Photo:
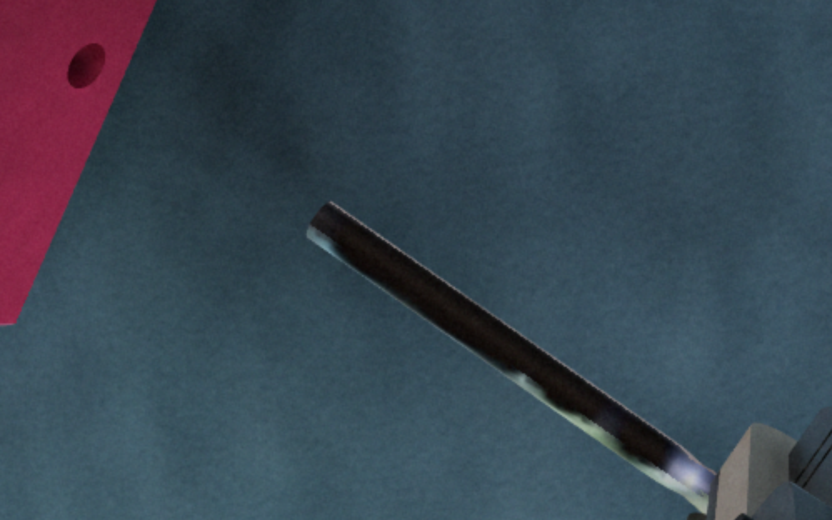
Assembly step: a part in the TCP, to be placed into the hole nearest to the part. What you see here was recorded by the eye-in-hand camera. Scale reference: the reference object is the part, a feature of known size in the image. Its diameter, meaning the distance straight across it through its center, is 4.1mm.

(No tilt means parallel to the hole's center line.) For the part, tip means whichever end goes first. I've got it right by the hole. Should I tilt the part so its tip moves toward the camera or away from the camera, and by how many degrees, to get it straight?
Tip away from the camera, 11°
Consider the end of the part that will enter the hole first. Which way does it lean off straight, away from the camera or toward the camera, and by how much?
Toward the camera, 11°
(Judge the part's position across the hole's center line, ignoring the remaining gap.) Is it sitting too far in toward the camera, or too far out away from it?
Too far out away from it
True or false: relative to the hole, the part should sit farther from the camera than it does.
False
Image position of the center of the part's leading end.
(319, 219)
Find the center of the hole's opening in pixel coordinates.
(86, 66)
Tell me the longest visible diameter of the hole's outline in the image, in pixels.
50 px
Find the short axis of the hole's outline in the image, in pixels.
31 px
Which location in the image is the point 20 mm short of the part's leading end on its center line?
(492, 340)
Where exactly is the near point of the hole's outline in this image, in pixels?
(73, 56)
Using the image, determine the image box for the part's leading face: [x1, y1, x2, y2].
[306, 201, 332, 237]
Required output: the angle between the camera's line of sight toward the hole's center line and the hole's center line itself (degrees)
54 degrees
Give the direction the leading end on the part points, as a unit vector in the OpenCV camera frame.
[-0.82, -0.57, 0.04]
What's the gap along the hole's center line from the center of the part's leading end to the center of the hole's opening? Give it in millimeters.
27.6 mm
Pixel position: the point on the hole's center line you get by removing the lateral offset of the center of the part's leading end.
(301, 216)
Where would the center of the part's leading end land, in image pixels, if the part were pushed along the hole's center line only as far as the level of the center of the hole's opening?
(108, 71)
